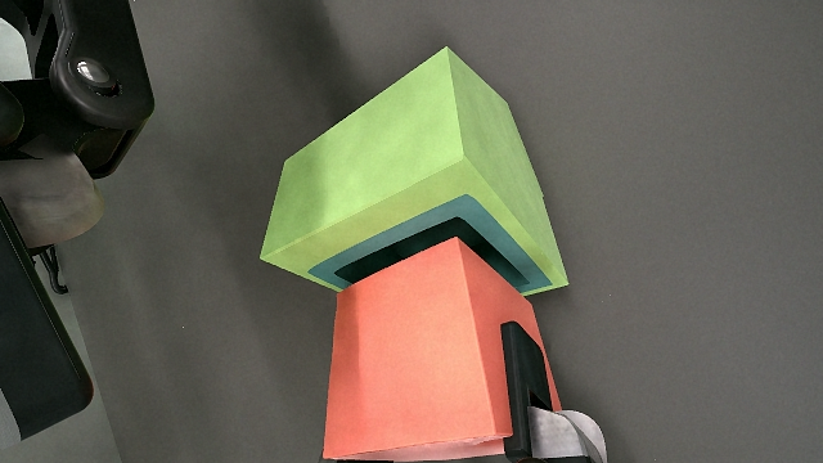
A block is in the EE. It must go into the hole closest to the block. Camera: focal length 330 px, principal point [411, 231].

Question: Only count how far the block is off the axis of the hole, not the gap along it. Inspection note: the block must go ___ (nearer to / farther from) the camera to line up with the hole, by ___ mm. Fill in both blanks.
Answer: Nearer to, 4.0 mm
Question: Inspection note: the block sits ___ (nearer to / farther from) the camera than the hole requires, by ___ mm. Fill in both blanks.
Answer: Farther from, 4.0 mm
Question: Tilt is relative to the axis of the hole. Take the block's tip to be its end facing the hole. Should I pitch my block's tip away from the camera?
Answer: No.
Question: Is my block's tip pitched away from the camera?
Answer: Yes.
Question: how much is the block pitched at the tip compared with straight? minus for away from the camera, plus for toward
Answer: -5°
